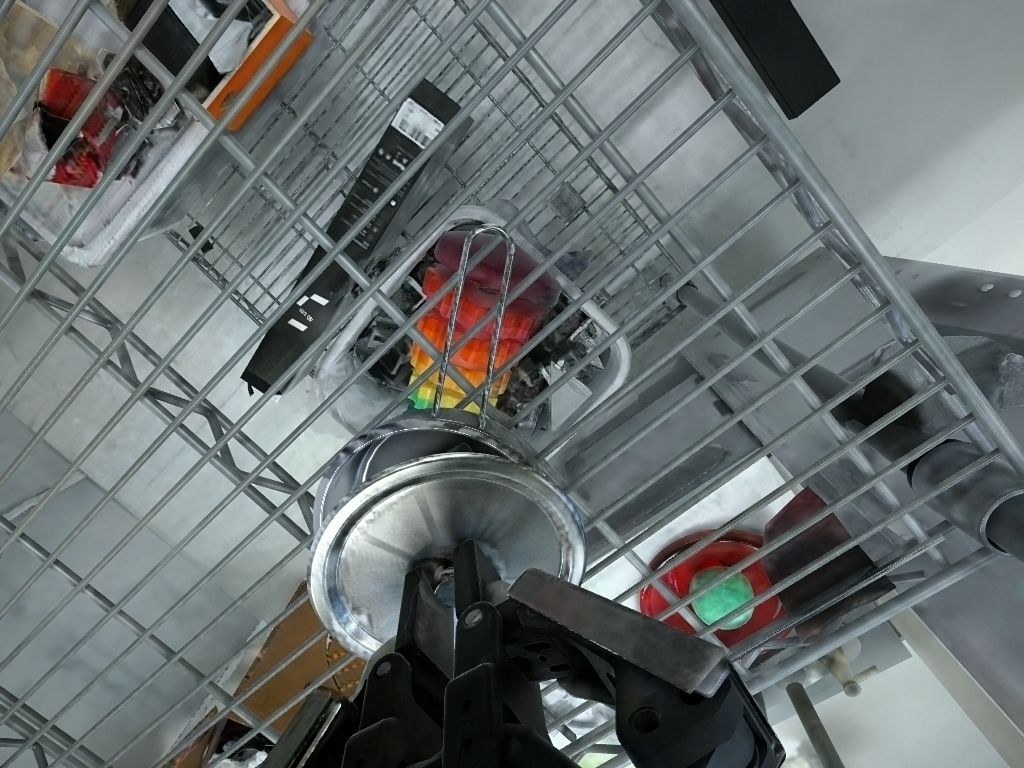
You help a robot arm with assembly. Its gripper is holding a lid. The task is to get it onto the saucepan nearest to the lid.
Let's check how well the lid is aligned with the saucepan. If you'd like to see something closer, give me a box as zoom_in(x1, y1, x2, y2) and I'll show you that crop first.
zoom_in(190, 208, 750, 768)
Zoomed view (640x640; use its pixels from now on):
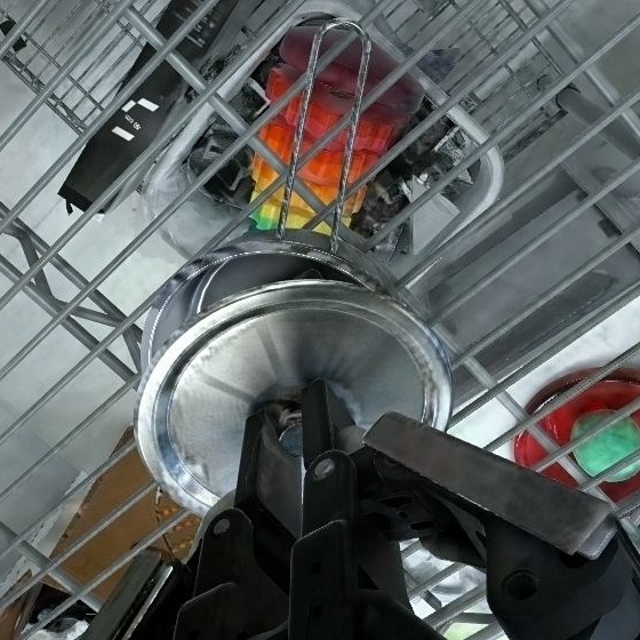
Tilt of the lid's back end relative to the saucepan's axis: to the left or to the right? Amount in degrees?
14.7° right
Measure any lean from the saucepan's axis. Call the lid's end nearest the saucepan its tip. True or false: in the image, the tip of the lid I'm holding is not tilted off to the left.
False
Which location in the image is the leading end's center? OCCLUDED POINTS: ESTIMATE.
[300, 414]
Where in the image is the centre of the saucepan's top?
[279, 375]
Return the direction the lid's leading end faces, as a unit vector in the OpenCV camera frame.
[-0.17, -0.39, 0.90]
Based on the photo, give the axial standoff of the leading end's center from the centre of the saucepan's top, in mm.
19
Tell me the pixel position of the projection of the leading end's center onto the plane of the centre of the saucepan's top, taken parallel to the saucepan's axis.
[310, 379]
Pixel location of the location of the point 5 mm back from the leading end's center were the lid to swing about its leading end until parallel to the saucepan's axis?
[297, 425]
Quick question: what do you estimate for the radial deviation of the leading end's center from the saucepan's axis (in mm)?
11
